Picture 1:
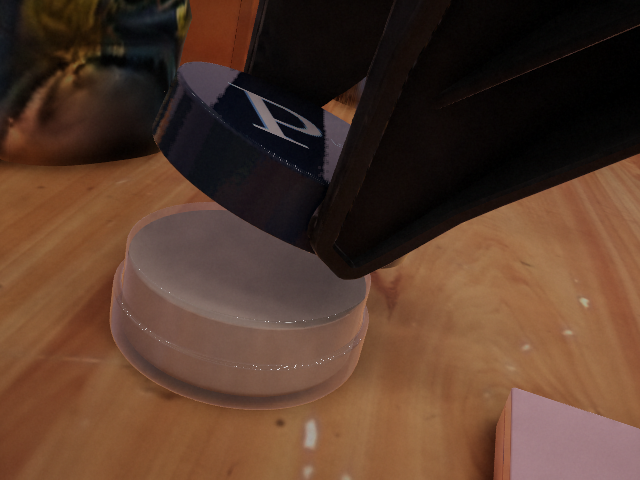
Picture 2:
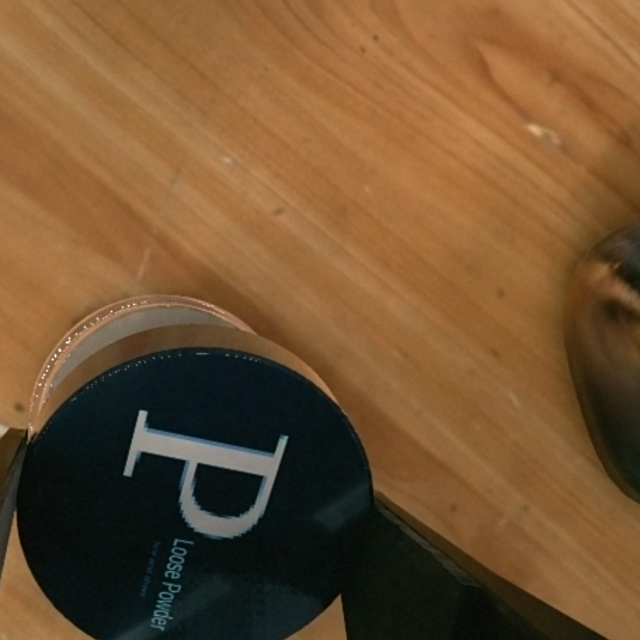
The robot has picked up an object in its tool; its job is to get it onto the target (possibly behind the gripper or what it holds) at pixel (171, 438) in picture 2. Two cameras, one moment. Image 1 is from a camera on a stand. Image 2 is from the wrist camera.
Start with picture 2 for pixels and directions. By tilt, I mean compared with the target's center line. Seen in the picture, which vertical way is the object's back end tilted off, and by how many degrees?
Down, 15°
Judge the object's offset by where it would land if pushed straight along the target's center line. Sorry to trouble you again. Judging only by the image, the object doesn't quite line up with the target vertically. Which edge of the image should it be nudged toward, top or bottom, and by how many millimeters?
Top, 5.2 mm
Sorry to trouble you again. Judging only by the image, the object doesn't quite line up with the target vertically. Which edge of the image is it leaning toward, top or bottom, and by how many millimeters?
Bottom, 5.2 mm
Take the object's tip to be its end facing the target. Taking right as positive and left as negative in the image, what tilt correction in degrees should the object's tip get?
-5°
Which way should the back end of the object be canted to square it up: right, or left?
It should be canted right.
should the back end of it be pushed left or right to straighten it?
right
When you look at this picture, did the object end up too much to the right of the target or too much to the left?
right
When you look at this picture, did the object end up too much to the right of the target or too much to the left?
right
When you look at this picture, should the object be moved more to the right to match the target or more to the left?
left
